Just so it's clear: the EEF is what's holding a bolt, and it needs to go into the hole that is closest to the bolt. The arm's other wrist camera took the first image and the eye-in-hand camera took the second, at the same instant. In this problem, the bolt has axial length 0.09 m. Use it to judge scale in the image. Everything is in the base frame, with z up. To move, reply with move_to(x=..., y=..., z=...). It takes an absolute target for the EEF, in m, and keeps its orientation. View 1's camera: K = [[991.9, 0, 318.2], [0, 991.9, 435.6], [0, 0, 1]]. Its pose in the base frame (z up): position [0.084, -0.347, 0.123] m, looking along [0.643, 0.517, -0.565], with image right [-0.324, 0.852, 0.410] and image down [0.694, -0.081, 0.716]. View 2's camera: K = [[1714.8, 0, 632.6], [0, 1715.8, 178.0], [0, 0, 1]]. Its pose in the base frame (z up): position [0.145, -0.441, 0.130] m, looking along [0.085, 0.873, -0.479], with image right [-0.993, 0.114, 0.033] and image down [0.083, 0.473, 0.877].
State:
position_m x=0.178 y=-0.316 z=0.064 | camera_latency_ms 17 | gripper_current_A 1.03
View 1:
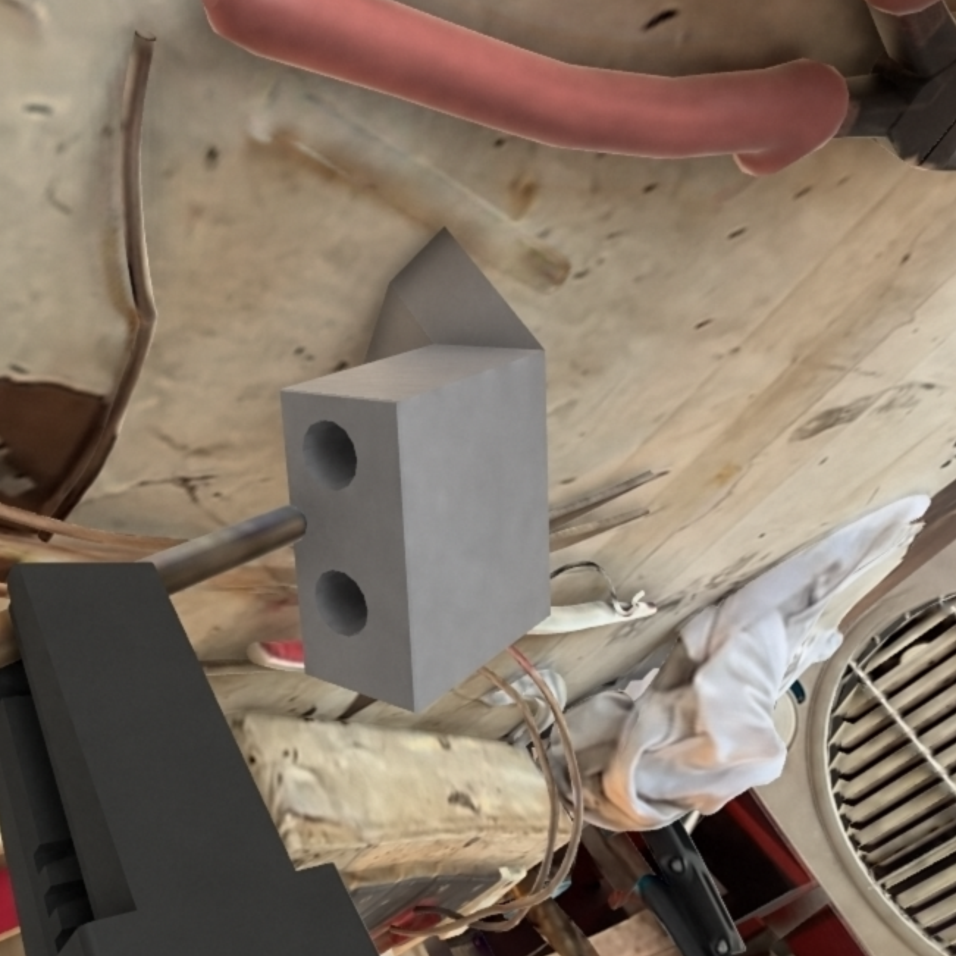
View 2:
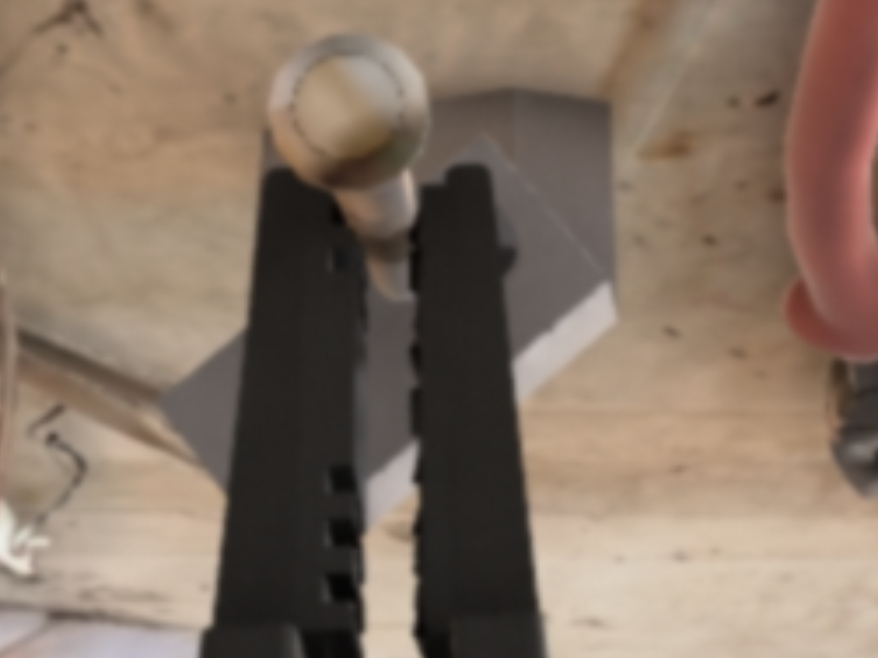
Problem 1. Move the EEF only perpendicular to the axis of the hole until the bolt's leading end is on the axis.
move_to(x=0.171, y=-0.317, z=0.060)
